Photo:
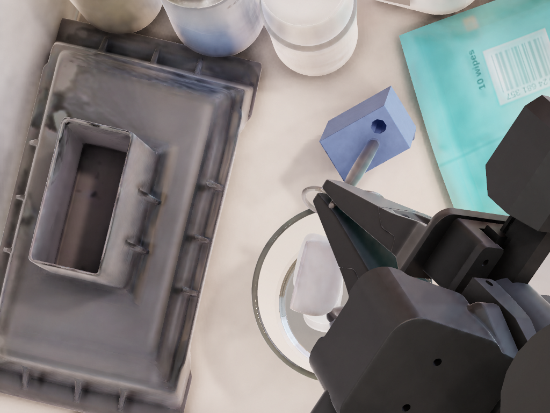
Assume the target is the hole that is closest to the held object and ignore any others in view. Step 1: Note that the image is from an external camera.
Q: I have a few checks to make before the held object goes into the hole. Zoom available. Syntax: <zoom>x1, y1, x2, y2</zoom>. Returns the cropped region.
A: <zoom>330, 80, 430, 180</zoom>
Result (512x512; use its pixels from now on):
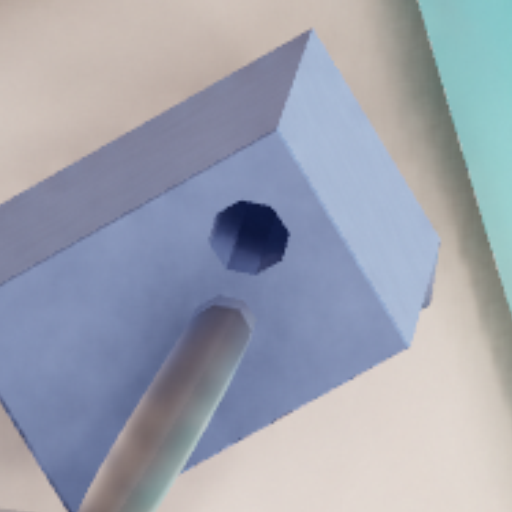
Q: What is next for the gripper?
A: Swing the held object's tail end 4° right, pivoting on its leading end. Move the held object 7 mm toward the camera. Then push it straight in.
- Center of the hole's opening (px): [249, 237]
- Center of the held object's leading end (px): [224, 324]
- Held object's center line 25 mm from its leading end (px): [179, 392]
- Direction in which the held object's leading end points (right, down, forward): [0.20, -0.26, 0.94]
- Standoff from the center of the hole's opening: 4 mm
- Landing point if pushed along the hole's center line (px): [228, 311]
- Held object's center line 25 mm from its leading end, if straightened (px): [196, 404]
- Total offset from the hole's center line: 7 mm
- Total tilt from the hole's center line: 4°
